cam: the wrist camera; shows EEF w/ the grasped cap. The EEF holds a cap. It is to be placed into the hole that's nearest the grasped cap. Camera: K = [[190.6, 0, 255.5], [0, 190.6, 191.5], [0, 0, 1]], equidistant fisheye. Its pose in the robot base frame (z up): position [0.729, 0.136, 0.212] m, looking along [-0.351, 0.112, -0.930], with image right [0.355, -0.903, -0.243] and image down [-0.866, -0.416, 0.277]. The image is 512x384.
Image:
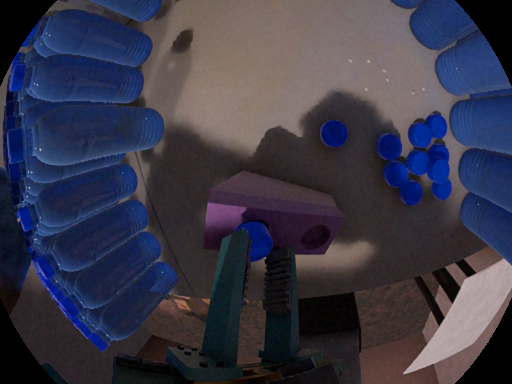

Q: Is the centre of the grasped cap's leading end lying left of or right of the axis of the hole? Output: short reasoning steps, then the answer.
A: Leading end at (249, 237), hole at (252, 234)
Gap along the axis ≈ 6.2 mm
Pushed straight in, it lands at (248, 231)
Its miss has a component of 3.5 px left
Scale that way ≈ 1.27 px/mm
Offset = 3.5 / 1.27 = 2.8 mm
=> Left
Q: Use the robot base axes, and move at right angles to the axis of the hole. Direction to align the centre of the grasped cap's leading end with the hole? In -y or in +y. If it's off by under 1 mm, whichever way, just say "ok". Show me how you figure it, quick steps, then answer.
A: Move right ≈ 2.7 mm, along [0.48, -0.81, -0.35]
Move away from the camera ≈ 3.4 mm, along [-0.88, -0.41, -0.25]
y: 2.7 × -0.81 + 3.4 × -0.41 = -3.6 mm
=> -y
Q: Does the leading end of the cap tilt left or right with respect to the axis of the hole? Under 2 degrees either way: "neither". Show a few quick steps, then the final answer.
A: Leading end at (249, 237)
10 mm back along its center line: (253, 246)
If it were straight, that would be at (251, 246)
The difference has a component of 1.9 px right
At about 1.4 px/mm, that's 1.9 / 1.4 = 1.4 mm
Its tail end leans asin(1.4 / 10) = 8° that way, so its leading end points left
=> Left
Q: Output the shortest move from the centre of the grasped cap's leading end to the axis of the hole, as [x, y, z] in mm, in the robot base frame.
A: [-1.7, -3.6, -1.8]
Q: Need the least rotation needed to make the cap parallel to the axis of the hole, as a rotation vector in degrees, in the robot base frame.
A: [-7, -4, -2]
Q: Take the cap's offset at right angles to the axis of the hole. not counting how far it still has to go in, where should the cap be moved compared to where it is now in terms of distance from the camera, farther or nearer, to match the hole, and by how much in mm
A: farther, 3.4 mm
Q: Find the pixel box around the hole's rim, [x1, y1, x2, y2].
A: [234, 219, 271, 247]
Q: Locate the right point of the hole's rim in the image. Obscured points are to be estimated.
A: (271, 230)
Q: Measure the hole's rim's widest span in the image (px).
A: 38 px
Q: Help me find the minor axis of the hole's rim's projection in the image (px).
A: 28 px
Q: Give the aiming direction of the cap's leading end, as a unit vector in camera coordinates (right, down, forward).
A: [-0.27, -0.45, 0.85]
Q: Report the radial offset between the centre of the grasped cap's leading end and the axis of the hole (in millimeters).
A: 4.4 mm
